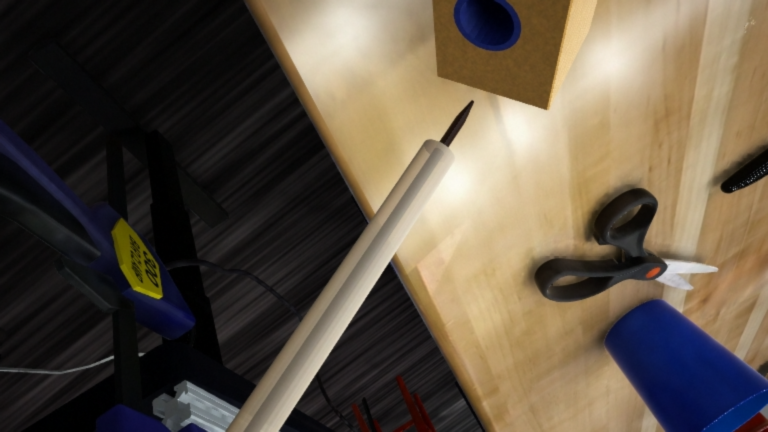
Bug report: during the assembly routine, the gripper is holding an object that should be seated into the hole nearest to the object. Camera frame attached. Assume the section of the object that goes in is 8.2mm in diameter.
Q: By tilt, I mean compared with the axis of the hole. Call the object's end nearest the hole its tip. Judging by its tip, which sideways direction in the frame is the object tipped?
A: Right

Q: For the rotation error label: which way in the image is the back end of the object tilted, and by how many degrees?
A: Left, 3°

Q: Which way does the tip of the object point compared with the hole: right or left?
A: Right

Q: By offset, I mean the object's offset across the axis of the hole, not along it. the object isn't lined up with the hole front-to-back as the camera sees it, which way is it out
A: back, away from the camera

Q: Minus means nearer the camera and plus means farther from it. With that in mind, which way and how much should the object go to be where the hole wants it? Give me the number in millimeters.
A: -9 mm

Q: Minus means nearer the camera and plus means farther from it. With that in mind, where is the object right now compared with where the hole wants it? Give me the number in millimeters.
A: +9 mm

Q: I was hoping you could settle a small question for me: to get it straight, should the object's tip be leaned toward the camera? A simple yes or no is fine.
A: No

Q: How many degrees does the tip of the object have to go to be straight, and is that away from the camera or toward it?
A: 2°, away from the camera

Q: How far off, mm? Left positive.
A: -7 mm
